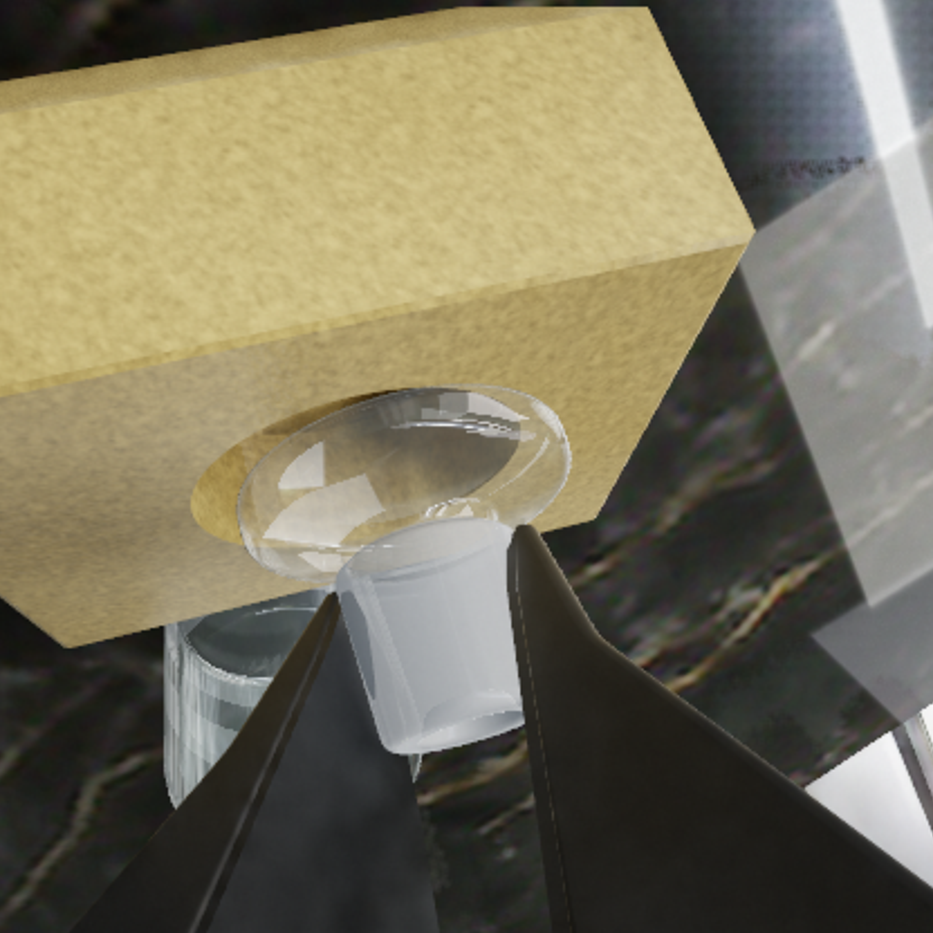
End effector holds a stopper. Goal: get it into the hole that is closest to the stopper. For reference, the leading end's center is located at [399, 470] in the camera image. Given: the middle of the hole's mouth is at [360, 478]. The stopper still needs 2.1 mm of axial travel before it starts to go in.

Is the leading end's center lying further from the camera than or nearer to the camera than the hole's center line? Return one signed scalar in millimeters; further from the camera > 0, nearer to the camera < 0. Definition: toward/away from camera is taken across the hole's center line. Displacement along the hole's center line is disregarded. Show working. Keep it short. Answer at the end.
Leading end at [399, 470], hole at [360, 478]
Gap along the axis ≈ 2.1 mm
Pushed straight in, it lands at [394, 454]
Its miss has a component of 14.2 px nearer to the camera
Scale that way ≈ 3.52 px/mm
Offset = 14.2 / 3.52 = 4.0 mm
So: -4.0
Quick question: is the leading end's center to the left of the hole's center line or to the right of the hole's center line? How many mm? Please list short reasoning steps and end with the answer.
Leading end at [399, 470], hole at [360, 478]
Gap along the axis ≈ 2.1 mm
Pushed straight in, it lands at [394, 454]
Its miss has a component of 39.7 px to the right
Scale that way ≈ 8.52 px/mm
Offset = 39.7 / 8.52 = 4.7 mm
So: 4.7 mm right
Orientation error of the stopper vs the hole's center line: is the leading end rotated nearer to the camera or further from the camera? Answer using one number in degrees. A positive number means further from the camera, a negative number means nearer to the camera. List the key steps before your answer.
If it were straight, the stopper would be seen about 66° from end-on
It's seen about 65° from end-on
Its rear end leans 66 - 65 = 1° nearer to the camera, so its leading end points further from the camera
So: 1
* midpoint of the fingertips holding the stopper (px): [456, 601]
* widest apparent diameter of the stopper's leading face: 333 px
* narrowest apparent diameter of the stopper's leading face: 144 px
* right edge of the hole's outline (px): [520, 433]
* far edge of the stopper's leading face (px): [413, 529]
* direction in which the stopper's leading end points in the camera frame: [-0.26, -0.89, 0.36]
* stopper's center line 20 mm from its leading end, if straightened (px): [447, 634]
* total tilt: 1°
